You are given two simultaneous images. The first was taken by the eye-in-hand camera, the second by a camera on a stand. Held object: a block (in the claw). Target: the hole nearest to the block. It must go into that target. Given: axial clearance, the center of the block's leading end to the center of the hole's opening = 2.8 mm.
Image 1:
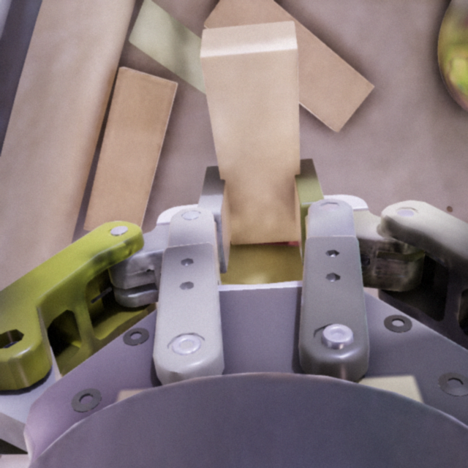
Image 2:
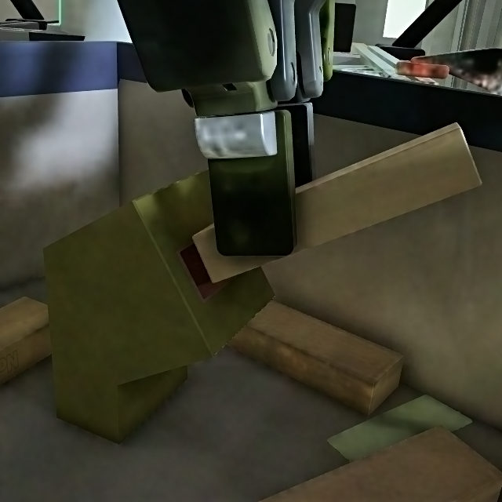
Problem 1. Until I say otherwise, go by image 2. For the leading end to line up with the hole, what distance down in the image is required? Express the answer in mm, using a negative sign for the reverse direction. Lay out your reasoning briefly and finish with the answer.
Leading end at (216, 249), hole at (213, 260)
Gap along the axis ≈ 2.8 mm
Pushed straight in, it lands at (209, 252)
Its miss has a component of 9.3 px up in the image
Scale that way ≈ 3.3 px/mm
Offset = 9.3 / 3.3 = 2.8 mm
Answer: +2.8

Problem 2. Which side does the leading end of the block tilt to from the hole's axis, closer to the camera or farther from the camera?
closer

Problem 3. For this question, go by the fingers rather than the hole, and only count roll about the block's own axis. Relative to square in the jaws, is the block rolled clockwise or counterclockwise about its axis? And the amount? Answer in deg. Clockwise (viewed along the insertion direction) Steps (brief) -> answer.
Across its leading end, its midline runs from (206, 226) to (226, 271)
Square in the fingers, that would run from (206, 227) to (226, 271)
So it's rolled about 1° clockwise
Answer: clockwise, 1°
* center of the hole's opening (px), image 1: (264, 227)
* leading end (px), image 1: (265, 228)
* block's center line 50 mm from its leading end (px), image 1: (255, 116)
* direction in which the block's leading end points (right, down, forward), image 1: [0.11, 0.66, 0.74]
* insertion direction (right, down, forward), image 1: [-0.09, 0.63, 0.77]
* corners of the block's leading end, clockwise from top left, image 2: (190, 236), (220, 218), (239, 260), (212, 284)
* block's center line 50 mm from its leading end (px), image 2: (374, 187)
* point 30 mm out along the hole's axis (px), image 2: (295, 227)
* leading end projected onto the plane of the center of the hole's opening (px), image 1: (264, 233)

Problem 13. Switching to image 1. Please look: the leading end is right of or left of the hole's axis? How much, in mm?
right, 0.6 mm
